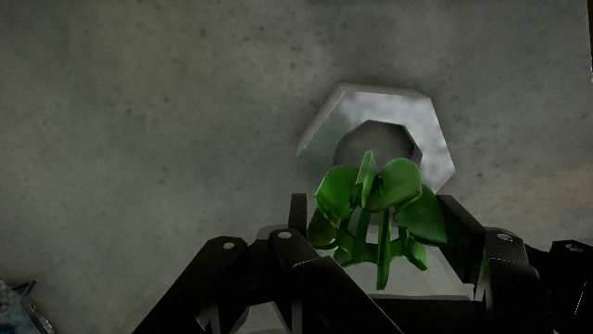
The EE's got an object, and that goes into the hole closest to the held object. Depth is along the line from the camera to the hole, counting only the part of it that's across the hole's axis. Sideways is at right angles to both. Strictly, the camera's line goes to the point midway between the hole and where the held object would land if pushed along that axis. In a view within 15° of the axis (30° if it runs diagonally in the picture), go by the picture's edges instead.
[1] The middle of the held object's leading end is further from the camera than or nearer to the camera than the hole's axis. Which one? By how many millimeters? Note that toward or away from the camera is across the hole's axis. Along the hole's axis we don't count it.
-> further, 2.2 mm
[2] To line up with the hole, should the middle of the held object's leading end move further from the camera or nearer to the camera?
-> nearer
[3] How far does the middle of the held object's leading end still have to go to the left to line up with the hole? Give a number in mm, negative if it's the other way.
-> -1.1
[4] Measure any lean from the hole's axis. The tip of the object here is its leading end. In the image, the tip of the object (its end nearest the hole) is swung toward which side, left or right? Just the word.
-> right
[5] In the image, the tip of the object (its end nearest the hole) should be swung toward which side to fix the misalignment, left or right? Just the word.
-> left
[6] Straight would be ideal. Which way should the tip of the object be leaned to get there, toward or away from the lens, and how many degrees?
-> Away from the lens, 5°
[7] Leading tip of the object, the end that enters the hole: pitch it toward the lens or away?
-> Away
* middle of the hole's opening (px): (375, 164)
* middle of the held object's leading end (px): (379, 176)
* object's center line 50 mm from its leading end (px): (370, 242)
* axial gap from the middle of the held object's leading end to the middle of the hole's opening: 12.9 mm
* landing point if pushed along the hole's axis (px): (375, 168)
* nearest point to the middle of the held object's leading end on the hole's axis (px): (379, 172)
